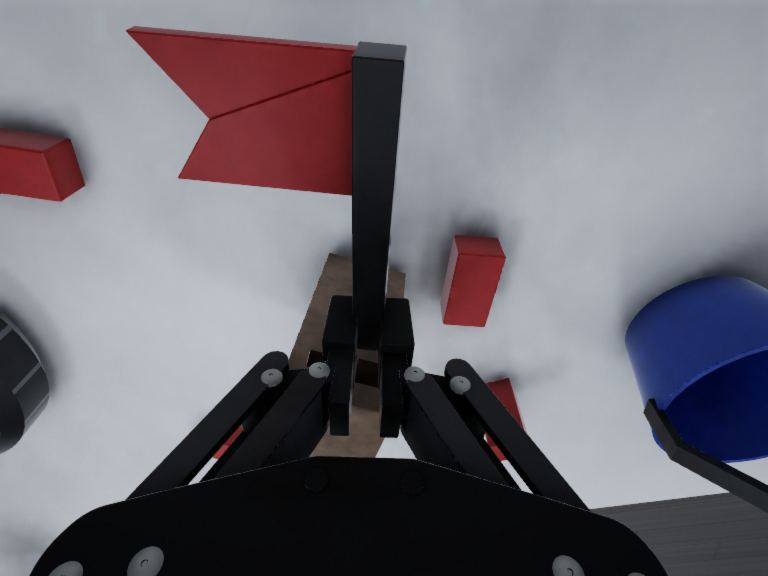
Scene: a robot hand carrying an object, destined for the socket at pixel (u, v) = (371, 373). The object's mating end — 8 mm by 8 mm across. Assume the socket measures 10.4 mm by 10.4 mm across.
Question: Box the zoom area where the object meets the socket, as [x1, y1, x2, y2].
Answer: [270, 230, 460, 420]
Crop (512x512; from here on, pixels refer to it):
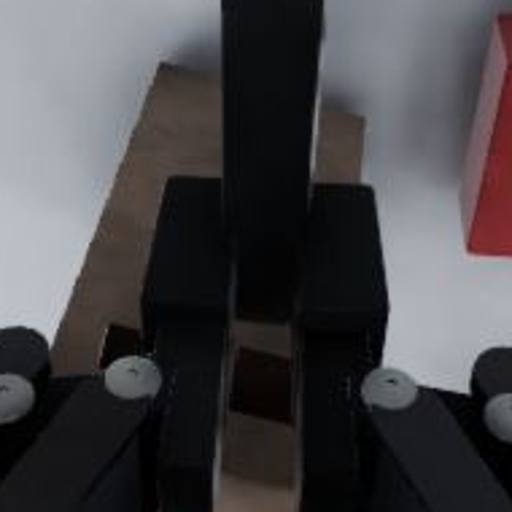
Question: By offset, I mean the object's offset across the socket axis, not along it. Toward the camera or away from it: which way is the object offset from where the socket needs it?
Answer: Toward
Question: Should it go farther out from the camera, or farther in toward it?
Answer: Farther out from the camera, 6.6 mm.
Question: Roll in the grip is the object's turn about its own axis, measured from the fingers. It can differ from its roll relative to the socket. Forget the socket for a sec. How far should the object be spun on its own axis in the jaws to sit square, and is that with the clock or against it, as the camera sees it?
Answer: 4.9 degrees against the clock
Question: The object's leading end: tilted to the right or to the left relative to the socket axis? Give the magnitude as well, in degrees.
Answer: right, 9.5°
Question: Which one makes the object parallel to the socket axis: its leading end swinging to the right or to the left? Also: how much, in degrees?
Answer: left, 9.5°
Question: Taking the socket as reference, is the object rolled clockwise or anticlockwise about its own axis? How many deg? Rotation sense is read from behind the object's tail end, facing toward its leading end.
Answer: anticlockwise, 1.2°
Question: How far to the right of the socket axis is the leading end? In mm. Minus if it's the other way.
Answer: -4.3
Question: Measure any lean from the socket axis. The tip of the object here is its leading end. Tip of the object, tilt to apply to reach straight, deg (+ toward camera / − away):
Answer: 10.8°
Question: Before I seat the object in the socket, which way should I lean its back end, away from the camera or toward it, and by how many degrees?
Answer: Away from the camera, by 10.8 degrees.
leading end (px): [264, 303]
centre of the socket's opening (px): [274, 386]
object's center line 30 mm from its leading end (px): [273, 100]
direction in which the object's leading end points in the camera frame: [-0.05, 0.69, 0.72]
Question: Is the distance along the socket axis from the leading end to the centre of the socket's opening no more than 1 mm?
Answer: no
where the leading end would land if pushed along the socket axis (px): [226, 414]
